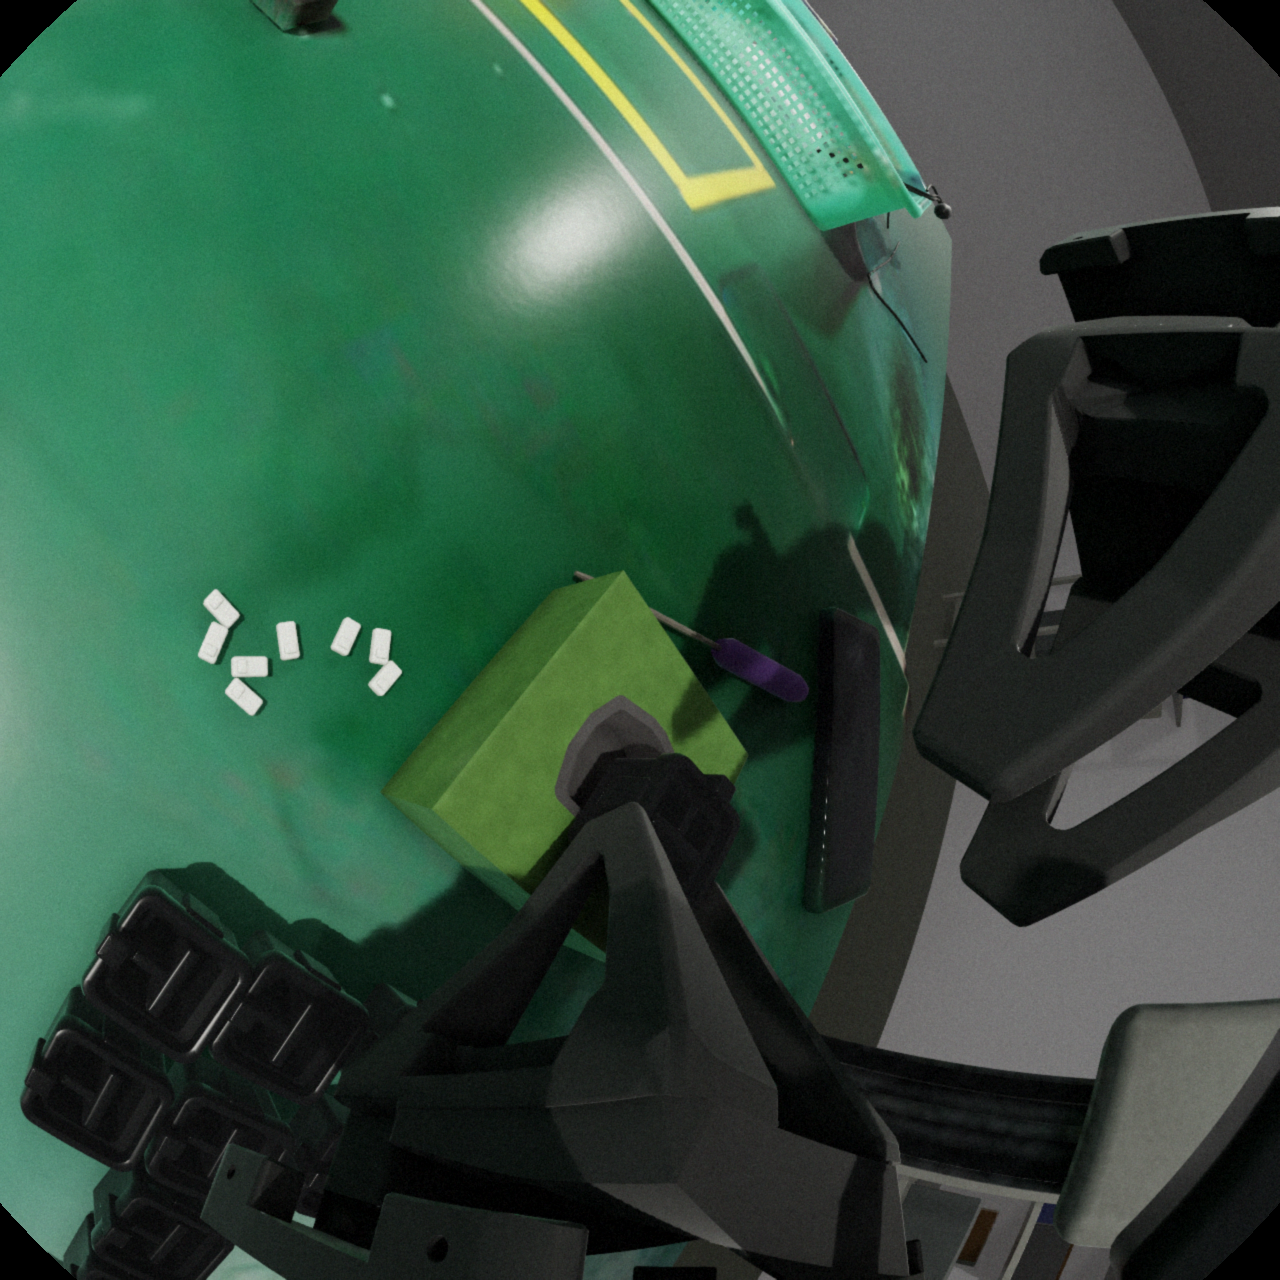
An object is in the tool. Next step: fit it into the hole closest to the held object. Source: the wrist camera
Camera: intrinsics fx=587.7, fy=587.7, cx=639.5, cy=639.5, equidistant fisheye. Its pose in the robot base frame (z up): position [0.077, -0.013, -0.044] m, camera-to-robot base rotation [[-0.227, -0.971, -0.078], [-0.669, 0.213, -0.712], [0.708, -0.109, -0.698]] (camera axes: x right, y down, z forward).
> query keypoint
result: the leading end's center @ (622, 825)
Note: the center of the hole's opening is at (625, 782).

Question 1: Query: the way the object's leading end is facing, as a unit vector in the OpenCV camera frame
[-0.66, 0.14, 0.73]
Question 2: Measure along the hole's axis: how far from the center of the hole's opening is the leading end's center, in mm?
2 mm
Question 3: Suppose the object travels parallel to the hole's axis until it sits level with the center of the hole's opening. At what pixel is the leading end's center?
(618, 824)
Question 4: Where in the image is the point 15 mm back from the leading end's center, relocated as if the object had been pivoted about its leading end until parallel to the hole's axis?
(665, 832)
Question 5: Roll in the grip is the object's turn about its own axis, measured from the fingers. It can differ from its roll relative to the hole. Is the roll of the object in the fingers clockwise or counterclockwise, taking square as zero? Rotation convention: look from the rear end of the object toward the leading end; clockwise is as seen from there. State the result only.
Counterclockwise
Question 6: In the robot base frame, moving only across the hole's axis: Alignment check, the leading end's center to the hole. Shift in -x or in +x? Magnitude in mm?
9 mm +x
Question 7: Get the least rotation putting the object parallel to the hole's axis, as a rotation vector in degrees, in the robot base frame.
[3, -3, 0]
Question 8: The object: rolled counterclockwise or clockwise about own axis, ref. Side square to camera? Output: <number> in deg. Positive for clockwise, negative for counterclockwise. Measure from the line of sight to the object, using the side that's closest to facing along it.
27.9
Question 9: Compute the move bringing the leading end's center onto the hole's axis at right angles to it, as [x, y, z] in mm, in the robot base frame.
[9.4, -6.1, 0.0]
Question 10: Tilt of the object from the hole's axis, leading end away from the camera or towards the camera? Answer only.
Away
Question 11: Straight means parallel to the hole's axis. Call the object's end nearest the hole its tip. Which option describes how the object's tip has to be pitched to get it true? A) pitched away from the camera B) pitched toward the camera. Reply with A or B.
B
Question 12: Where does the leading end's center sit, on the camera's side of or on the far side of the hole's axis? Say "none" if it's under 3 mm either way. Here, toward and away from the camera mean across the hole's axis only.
none
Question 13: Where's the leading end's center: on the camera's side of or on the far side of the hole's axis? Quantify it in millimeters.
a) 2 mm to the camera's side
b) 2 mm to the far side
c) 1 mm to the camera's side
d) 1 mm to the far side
c
